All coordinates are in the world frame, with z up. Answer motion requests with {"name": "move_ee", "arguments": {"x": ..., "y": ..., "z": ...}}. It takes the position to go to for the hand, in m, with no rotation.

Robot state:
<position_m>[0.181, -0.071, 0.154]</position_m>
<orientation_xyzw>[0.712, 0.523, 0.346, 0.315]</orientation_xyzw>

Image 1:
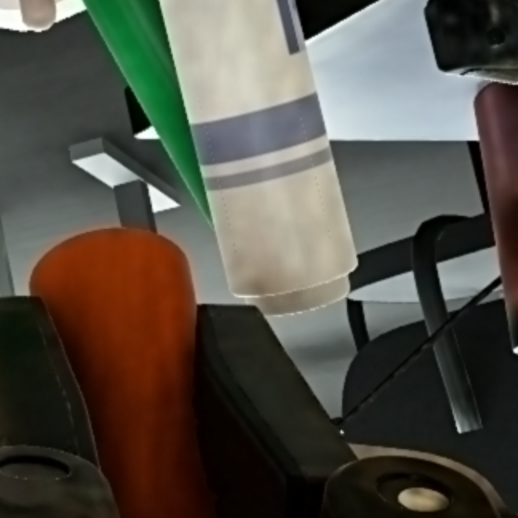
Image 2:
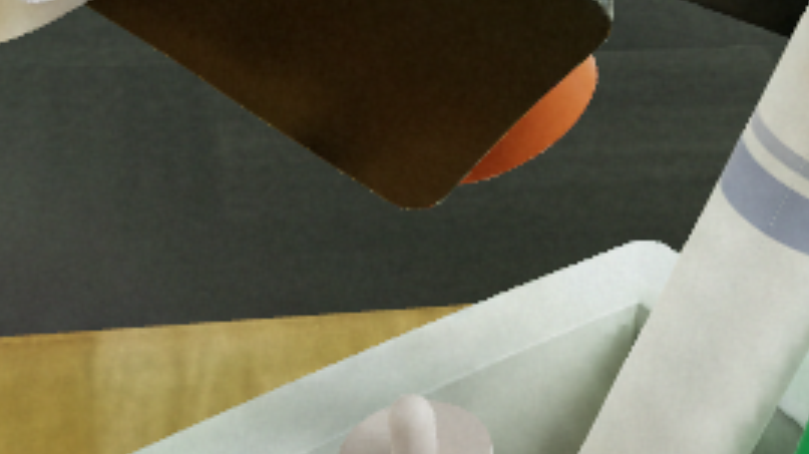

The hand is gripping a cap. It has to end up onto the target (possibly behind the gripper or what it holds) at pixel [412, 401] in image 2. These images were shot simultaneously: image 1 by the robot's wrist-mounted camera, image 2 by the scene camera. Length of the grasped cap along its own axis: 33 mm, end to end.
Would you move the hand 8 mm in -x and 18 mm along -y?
{"name": "move_ee", "arguments": {"x": 0.173, "y": -0.089, "z": 0.154}}

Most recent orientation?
[0.712, 0.523, 0.346, 0.315]

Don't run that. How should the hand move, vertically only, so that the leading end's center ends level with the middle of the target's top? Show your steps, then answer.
Now at [0.181, -0.071, 0.154]
Move by [0.000, 0.000, -0.025]
x: 0.181 + 0.000 = 0.181
y: -0.071 + 0.000 = -0.071
z: 0.154 - 0.025 = 0.129
Final answer: {"name": "move_ee", "arguments": {"x": 0.181, "y": -0.071, "z": 0.129}}
